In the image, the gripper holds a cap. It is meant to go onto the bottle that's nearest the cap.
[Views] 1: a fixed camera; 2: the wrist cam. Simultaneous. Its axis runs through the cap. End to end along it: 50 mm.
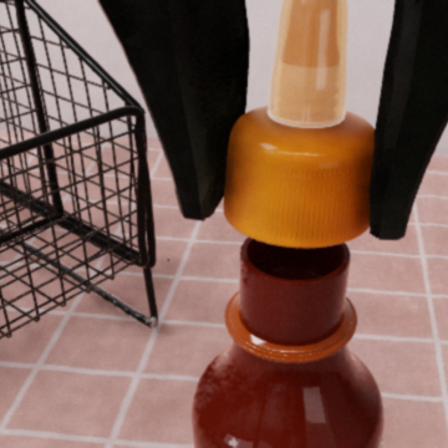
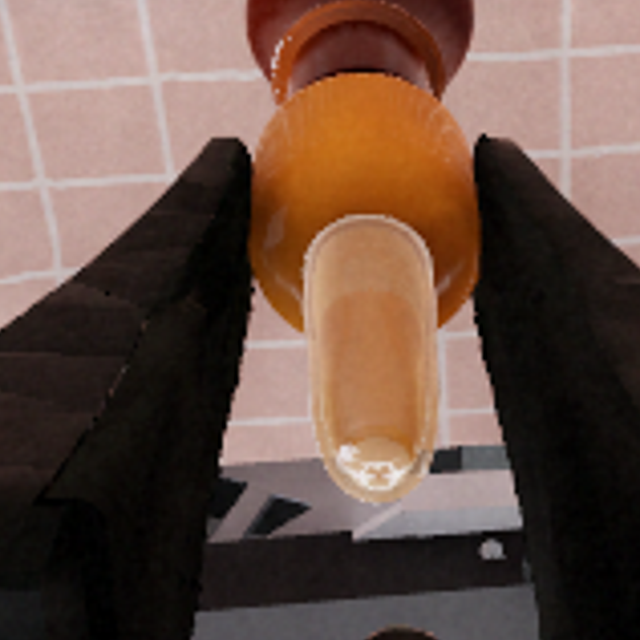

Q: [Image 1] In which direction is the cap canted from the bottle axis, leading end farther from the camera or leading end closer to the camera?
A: Closer
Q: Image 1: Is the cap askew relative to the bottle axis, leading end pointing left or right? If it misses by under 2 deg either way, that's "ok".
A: ok
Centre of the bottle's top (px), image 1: [295, 251]
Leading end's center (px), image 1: [298, 212]
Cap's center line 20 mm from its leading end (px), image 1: [303, 123]
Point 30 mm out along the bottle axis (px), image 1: [301, 125]
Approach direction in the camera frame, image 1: [-0.04, 0.86, 0.52]
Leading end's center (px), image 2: [362, 172]
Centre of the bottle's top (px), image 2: [360, 135]
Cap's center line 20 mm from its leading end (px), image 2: [363, 258]
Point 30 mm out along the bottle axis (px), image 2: [361, 267]
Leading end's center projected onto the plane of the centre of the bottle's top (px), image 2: [362, 135]
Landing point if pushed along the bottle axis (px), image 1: [296, 251]
